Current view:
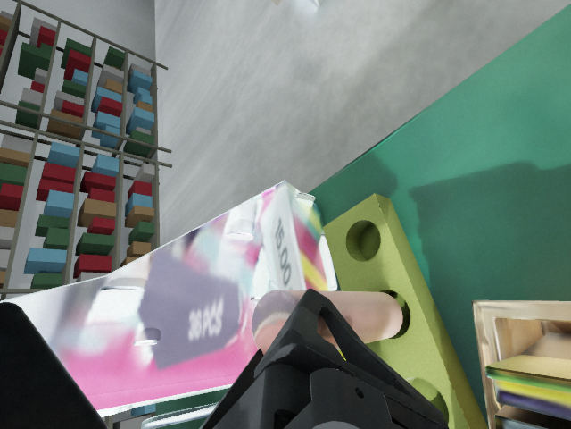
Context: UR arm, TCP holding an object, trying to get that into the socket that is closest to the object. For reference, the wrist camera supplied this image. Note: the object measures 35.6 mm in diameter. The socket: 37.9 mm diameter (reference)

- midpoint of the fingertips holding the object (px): (299, 316)
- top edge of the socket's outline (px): (384, 289)
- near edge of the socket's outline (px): (410, 312)
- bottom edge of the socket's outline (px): (392, 338)
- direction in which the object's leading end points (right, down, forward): [0.65, 0.19, 0.74]
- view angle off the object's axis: 24 degrees
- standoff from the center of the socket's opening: 0.53 cm
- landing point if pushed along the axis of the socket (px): (385, 314)
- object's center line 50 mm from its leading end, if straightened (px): (342, 318)
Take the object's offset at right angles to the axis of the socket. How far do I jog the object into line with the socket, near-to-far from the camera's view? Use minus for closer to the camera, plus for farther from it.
-3.2 mm
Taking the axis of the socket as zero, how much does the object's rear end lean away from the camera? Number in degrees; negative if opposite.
-9
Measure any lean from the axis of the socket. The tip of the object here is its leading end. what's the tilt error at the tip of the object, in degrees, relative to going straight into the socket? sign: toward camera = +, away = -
-9°
